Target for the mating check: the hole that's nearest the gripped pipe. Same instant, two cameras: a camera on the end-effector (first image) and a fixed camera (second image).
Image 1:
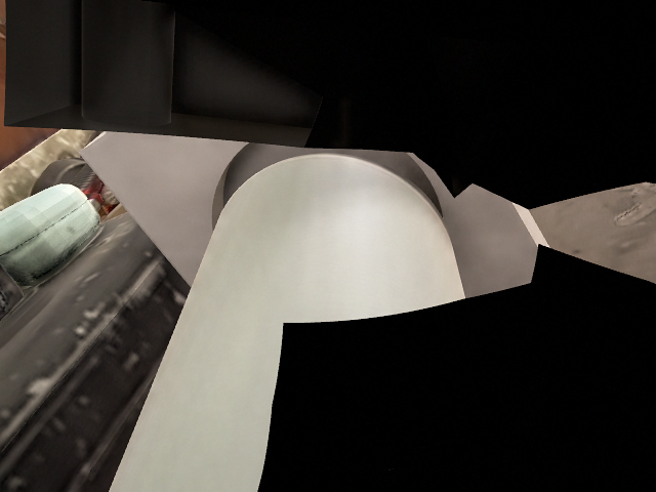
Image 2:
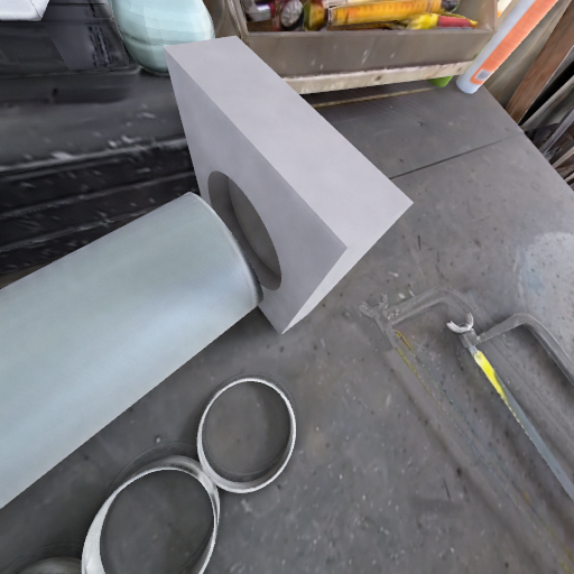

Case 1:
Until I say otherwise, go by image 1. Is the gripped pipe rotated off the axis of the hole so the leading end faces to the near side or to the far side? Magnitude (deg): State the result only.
1° to the far side
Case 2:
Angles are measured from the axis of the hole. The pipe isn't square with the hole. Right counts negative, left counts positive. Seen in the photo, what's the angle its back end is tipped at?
-4°
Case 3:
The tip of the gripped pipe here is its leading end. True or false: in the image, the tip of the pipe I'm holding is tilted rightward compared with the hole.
False
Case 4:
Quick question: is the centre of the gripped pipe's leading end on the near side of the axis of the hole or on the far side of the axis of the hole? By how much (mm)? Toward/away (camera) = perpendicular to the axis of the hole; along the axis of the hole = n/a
4 mm to the far side
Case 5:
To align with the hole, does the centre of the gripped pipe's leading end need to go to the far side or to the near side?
near side
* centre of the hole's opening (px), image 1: (325, 233)
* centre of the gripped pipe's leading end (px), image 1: (331, 265)
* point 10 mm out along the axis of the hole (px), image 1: (322, 248)
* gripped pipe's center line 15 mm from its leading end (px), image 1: (329, 291)
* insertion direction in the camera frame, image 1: [0.12, -0.48, 0.87]
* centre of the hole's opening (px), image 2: (242, 237)
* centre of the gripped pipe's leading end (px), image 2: (226, 252)
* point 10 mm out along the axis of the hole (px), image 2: (228, 245)
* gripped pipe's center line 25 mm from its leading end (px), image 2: (189, 276)
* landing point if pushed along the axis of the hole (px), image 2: (243, 243)
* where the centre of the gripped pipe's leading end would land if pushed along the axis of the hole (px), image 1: (335, 246)
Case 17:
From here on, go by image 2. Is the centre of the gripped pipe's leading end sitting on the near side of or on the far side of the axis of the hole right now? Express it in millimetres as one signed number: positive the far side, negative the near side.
+5
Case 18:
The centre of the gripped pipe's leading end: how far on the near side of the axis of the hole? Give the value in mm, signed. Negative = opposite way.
-5
